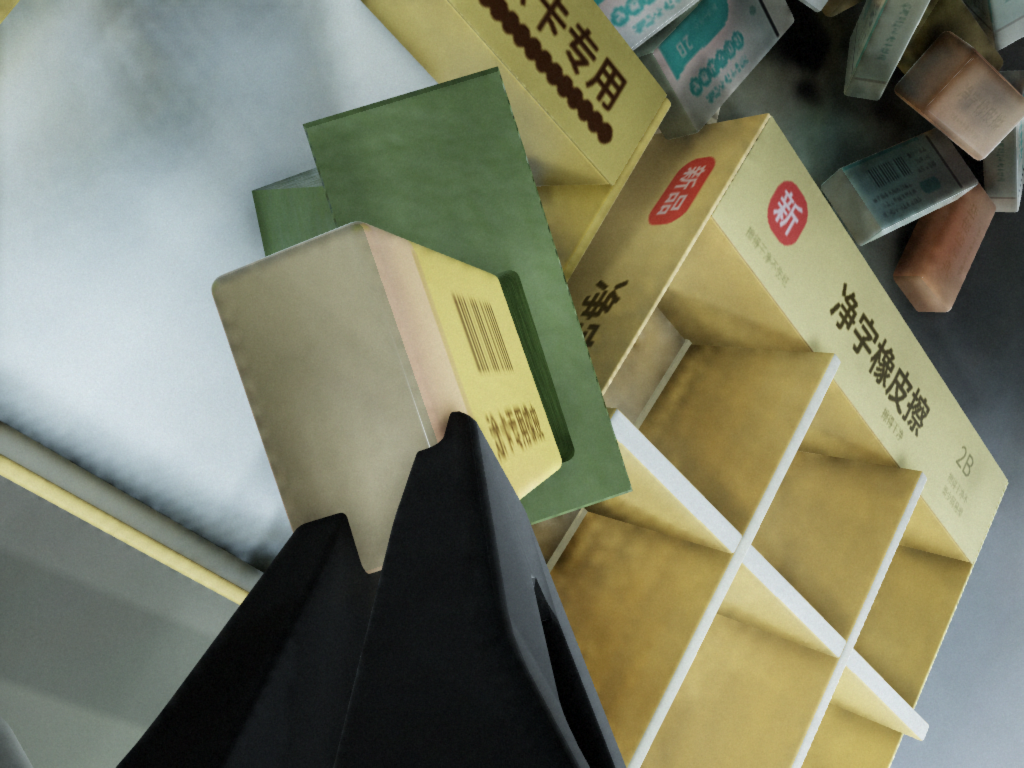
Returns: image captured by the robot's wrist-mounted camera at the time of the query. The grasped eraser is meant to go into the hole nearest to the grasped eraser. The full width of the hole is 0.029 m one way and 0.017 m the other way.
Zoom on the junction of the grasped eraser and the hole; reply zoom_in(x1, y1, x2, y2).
zoom_in(240, 140, 820, 720)
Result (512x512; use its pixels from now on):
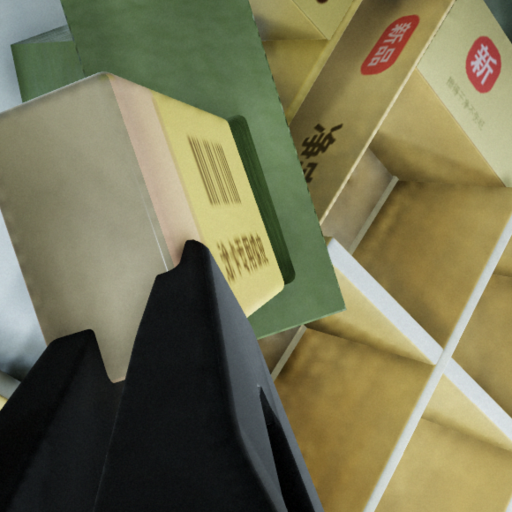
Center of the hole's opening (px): (221, 212)
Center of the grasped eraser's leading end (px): (211, 218)
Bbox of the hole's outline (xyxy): [144, 112, 297, 313]
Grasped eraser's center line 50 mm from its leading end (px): (91, 234)
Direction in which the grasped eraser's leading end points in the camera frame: [0.18, -0.03, 0.98]
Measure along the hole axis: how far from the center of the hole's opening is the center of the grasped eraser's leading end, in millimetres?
Can't tell exactly when looking along the axis: about 5 to 20 mm. A look from the side would help.
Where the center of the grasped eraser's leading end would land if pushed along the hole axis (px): (205, 217)
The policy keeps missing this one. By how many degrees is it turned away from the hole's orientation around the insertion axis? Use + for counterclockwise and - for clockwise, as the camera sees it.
2°
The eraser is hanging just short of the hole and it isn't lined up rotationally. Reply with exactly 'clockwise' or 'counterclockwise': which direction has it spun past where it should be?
counterclockwise
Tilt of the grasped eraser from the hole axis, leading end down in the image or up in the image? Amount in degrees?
Up, 1°
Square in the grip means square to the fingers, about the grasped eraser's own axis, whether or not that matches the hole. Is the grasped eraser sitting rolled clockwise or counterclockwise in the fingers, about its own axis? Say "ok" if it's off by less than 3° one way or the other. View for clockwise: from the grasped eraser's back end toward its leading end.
ok
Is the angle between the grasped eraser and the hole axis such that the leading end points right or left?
Right
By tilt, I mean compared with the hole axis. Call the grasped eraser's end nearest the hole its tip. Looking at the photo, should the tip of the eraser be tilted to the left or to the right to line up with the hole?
To the left.
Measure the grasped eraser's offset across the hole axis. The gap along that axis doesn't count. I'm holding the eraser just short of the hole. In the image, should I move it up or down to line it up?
up
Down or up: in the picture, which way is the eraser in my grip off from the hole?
down
